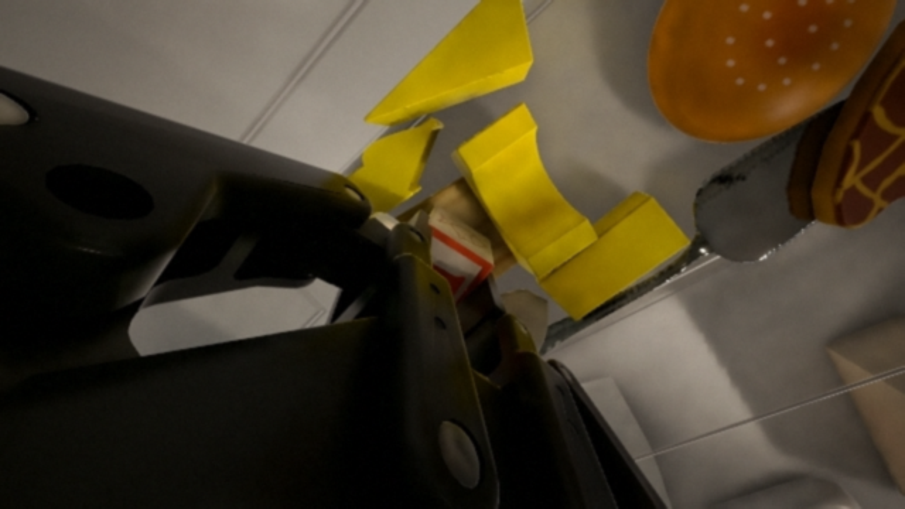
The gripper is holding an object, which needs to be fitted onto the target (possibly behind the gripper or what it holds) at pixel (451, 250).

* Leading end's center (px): (446, 247)
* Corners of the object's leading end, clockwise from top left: (435, 203), (490, 239), (455, 286), (403, 254)
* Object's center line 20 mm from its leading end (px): (442, 263)
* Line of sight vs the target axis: 21°
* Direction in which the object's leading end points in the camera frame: [0.05, -0.36, 0.93]
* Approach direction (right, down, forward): [0.12, -0.36, 0.93]
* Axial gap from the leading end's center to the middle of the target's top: 3.0 mm
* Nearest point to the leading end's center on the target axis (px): (450, 252)
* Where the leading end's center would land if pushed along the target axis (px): (446, 245)
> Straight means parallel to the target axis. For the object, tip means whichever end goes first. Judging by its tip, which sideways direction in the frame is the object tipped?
Left
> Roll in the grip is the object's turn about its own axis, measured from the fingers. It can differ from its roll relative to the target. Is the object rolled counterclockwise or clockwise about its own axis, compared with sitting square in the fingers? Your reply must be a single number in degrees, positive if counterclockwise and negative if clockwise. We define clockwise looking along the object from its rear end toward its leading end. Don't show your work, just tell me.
10
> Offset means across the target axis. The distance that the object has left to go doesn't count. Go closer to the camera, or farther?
Farther.
